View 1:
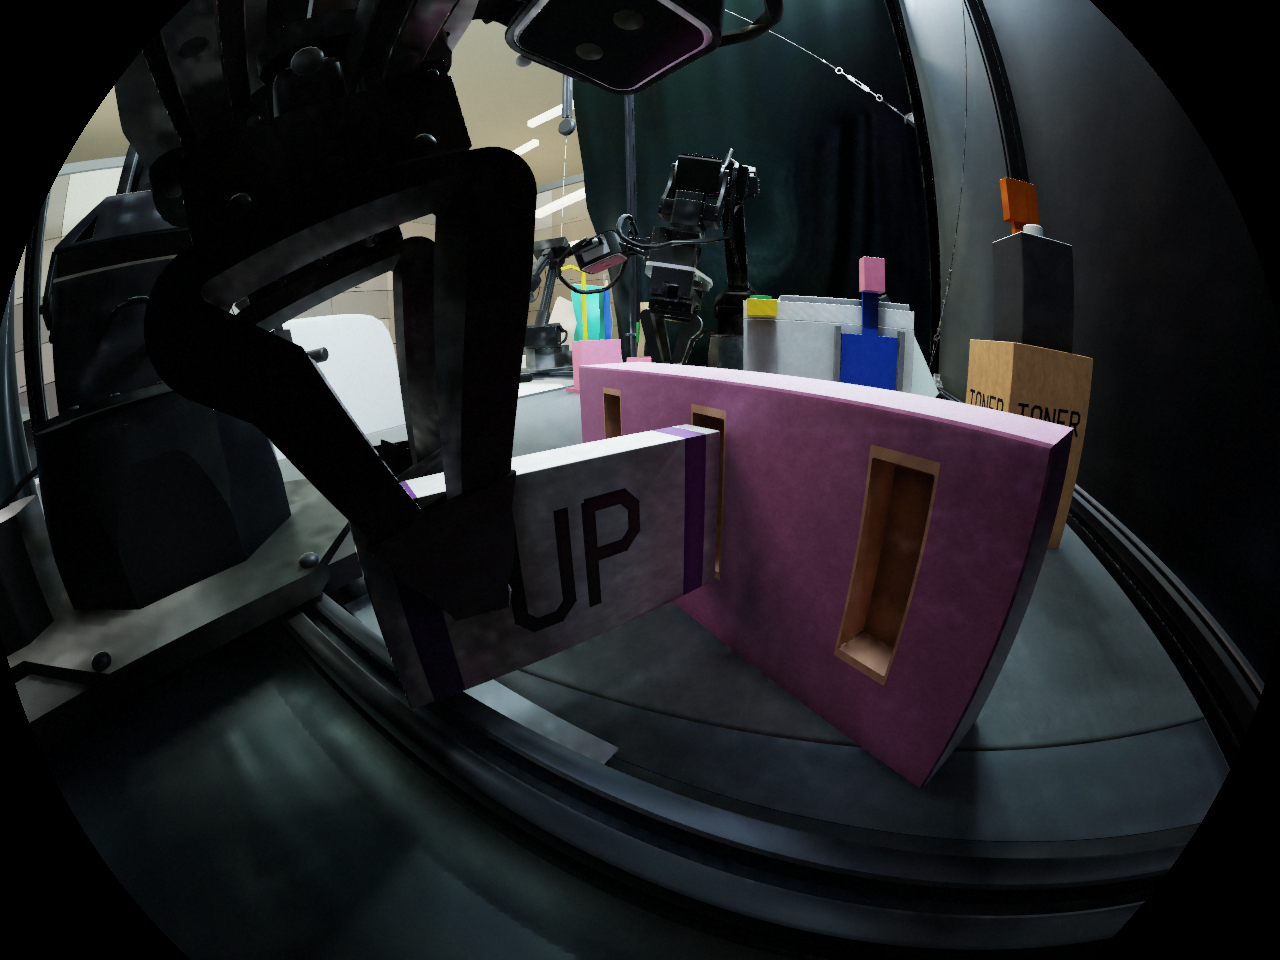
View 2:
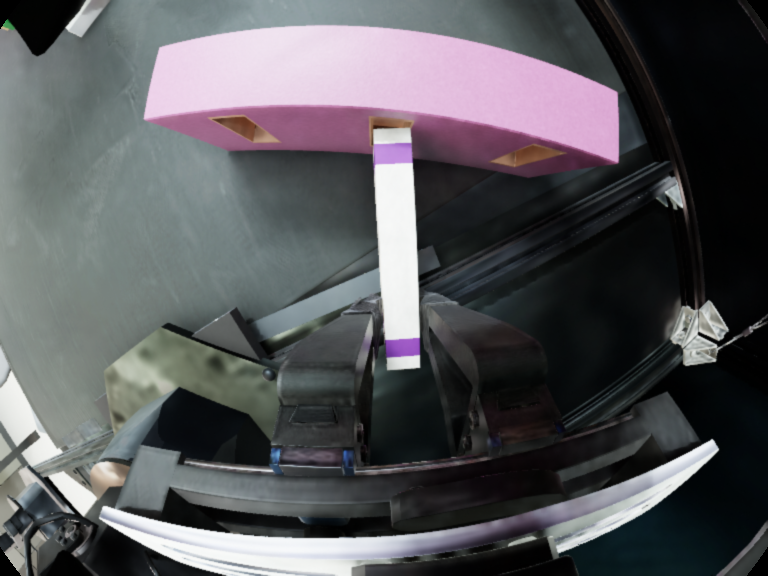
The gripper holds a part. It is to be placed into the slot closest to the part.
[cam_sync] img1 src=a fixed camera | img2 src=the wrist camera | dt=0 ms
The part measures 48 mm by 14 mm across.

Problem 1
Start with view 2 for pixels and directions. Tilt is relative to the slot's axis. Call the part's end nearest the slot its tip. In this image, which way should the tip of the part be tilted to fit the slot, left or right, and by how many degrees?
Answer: Right, 8 degrees

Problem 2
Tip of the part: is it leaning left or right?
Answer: Left.

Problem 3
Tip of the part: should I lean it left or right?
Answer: Right.

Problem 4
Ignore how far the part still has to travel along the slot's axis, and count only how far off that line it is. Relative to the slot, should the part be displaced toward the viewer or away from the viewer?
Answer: Toward the viewer

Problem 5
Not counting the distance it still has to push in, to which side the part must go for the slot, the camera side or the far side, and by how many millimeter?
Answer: To the camera side, 2.8 mm.

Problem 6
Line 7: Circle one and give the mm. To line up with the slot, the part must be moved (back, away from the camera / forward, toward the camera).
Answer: Forward, toward the camera, 2.8 mm
